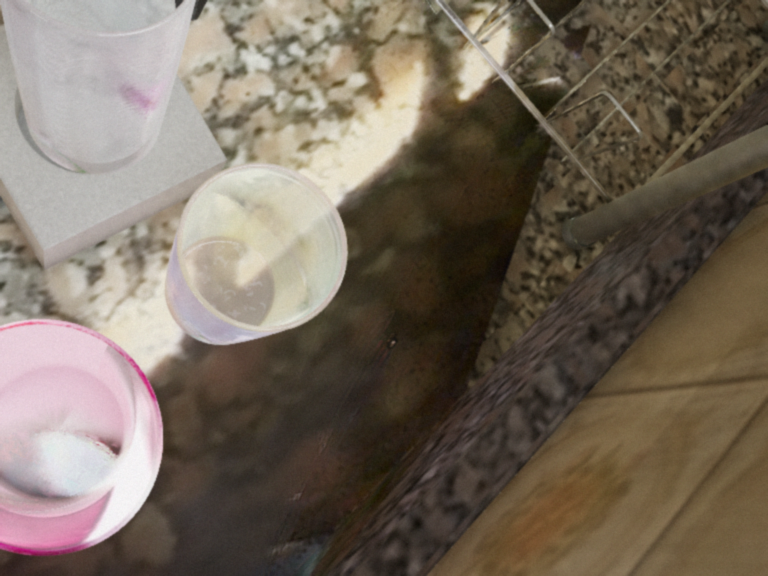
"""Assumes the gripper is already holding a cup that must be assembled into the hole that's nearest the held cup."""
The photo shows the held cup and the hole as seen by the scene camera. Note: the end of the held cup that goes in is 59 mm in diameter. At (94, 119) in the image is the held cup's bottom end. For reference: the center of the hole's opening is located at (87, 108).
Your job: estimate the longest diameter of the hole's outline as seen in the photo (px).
144 px
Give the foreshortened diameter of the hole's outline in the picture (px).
128 px
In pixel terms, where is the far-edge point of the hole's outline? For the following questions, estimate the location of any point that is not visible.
(94, 44)
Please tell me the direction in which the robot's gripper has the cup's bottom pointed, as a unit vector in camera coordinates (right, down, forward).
[-0.29, 0.33, 0.90]
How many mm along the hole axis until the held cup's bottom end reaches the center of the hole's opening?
17.8 mm
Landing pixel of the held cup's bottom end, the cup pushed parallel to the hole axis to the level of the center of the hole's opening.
(92, 132)
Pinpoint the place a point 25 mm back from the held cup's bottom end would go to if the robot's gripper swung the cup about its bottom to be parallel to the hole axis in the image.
(96, 98)
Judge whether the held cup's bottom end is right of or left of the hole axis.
right
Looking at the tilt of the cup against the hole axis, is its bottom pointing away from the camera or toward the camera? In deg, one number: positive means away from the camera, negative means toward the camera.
-10
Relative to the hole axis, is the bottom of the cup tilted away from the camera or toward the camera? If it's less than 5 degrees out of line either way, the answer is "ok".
toward
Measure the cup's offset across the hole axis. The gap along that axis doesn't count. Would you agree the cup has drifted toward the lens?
Yes
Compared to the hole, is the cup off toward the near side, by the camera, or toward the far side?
Toward the near side, 10.8 mm.
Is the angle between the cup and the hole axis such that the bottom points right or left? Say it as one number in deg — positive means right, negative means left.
2
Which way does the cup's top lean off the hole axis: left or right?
left
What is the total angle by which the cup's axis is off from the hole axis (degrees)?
10 degrees
